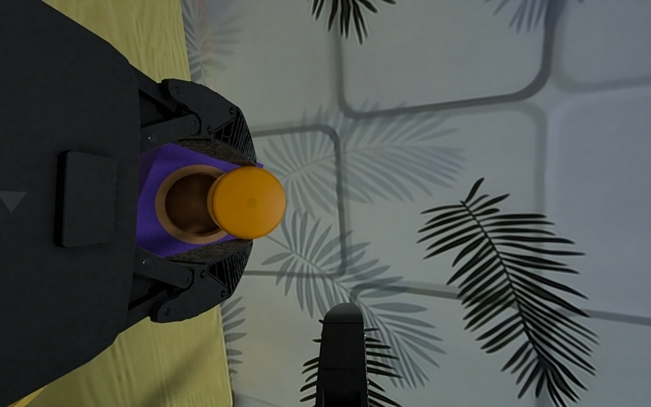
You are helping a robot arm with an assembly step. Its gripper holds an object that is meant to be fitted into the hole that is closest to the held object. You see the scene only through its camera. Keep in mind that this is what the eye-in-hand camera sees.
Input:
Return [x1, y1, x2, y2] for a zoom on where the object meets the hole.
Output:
[100, 120, 330, 350]
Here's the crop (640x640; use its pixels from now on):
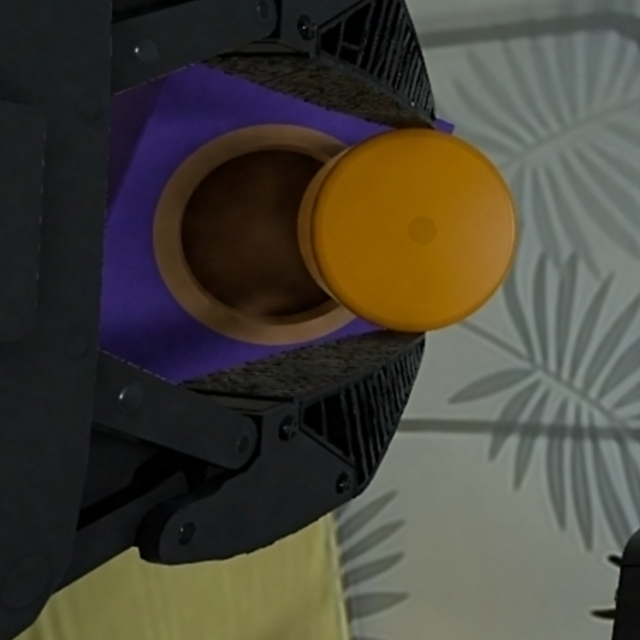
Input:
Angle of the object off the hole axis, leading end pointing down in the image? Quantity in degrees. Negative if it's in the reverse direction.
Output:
0.0
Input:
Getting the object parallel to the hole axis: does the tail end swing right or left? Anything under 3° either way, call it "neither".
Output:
neither
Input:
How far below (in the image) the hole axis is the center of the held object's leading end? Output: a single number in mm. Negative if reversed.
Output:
-2
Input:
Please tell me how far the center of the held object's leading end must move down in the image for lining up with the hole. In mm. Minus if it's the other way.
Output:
2
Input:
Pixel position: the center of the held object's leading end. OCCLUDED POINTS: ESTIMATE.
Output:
(392, 227)
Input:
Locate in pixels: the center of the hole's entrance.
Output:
(284, 234)
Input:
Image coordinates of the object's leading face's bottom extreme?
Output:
(393, 315)
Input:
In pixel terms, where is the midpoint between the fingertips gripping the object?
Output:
(421, 229)
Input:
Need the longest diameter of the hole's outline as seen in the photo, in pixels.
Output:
201 px
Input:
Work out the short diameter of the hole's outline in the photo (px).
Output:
181 px
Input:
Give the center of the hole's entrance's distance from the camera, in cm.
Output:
24.8 cm
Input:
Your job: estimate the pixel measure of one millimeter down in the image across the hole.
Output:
3.2
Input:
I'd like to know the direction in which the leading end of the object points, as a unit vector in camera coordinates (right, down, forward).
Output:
[-0.50, -0.02, 0.87]
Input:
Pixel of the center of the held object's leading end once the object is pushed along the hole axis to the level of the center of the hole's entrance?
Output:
(380, 226)
